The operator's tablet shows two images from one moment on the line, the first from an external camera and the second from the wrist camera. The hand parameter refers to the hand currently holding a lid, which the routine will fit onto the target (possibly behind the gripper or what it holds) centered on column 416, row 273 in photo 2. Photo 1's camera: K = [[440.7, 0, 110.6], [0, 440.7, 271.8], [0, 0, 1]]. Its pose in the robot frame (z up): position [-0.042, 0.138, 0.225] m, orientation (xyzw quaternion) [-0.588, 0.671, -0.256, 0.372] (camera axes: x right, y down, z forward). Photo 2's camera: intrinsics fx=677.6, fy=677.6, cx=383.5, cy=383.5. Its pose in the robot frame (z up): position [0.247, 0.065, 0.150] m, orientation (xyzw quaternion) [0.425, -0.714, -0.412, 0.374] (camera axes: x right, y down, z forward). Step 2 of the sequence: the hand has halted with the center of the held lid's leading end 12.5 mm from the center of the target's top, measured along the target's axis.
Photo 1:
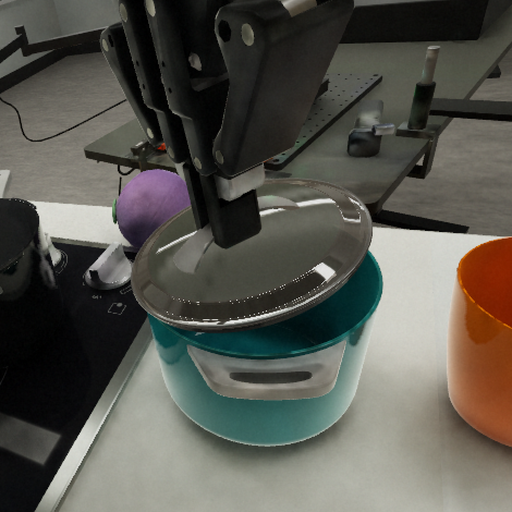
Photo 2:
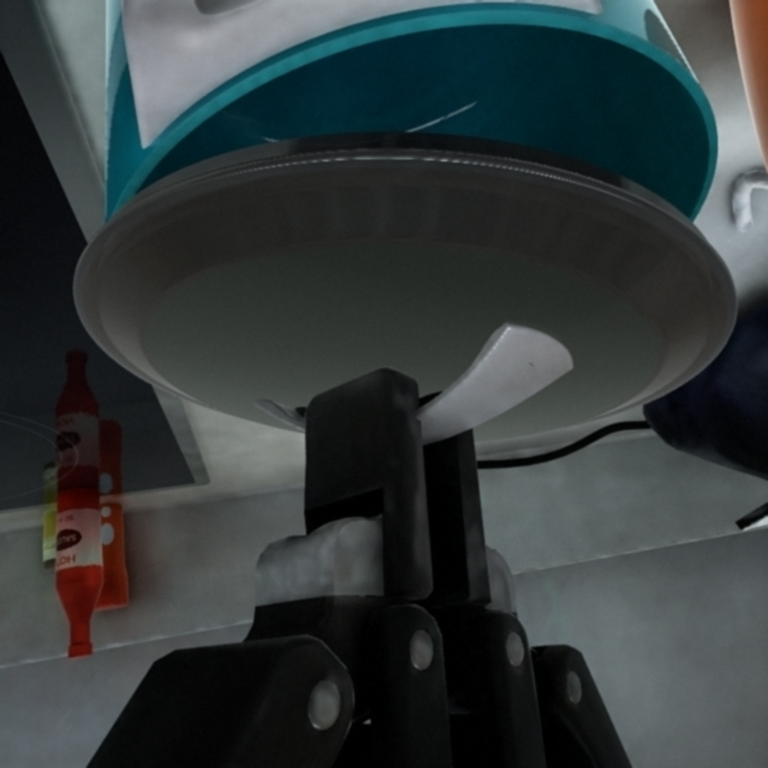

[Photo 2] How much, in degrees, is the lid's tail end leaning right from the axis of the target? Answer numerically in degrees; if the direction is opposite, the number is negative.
-13.1
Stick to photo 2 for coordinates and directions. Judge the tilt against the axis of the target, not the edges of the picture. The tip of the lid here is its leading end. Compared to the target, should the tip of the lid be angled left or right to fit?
Left.
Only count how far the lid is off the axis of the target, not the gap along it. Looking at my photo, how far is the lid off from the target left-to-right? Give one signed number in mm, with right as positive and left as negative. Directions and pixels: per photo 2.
-6 mm
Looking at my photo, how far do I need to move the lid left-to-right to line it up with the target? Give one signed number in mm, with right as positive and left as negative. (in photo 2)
+6 mm
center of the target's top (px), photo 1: (252, 269)
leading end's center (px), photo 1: (240, 249)
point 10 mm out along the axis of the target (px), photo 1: (252, 253)
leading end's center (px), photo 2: (400, 335)
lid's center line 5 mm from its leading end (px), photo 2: (399, 359)
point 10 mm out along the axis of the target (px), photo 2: (427, 318)
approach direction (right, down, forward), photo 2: [-0.18, -0.91, 0.38]
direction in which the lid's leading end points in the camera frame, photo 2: [0.04, -0.93, 0.35]
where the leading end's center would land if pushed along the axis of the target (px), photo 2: (388, 279)
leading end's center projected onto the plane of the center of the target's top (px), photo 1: (241, 269)
